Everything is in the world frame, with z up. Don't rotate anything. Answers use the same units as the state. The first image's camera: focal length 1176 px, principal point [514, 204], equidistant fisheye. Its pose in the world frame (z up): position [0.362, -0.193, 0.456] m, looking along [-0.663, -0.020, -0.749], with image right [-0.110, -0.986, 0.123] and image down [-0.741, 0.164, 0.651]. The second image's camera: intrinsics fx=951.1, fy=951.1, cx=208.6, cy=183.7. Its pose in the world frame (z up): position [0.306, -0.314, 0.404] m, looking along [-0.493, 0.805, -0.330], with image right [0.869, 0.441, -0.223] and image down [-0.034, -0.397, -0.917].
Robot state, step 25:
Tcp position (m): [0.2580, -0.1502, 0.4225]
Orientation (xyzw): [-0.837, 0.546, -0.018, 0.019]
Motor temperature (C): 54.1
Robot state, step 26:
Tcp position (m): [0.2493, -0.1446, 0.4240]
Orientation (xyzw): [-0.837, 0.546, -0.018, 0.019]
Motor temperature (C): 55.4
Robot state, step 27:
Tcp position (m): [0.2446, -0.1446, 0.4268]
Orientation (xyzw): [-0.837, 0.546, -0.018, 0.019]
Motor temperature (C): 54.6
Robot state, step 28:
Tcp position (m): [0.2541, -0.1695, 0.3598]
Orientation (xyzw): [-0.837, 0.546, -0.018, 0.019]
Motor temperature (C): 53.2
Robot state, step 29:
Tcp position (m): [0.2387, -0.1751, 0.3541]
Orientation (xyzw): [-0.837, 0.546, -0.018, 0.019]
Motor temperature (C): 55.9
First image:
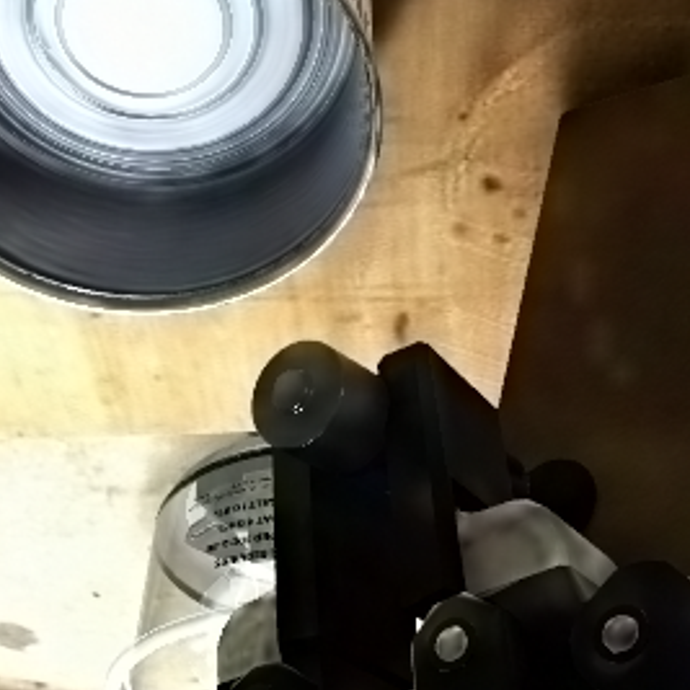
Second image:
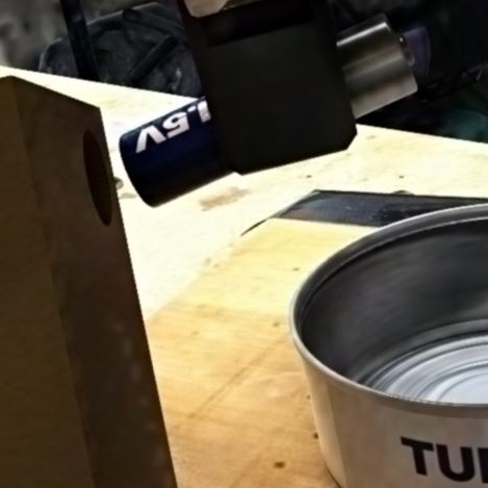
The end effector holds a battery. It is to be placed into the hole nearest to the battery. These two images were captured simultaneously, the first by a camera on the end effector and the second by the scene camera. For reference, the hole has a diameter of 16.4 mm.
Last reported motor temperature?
55.9 C
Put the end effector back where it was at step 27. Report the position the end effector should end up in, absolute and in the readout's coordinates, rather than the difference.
[0.2446, -0.1446, 0.4268]
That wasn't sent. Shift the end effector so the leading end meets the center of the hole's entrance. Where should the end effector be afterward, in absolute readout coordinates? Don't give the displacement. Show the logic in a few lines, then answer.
Now at [0.2387, -0.1751, 0.3541]
Move by [-0.0019, -0.0084, 0.0027]
x: 0.2387 - 0.0019 = 0.2368
y: -0.1751 - 0.0084 = -0.1835
z: 0.3541 + 0.0027 = 0.3568
Final answer: [0.2368, -0.1835, 0.3568]
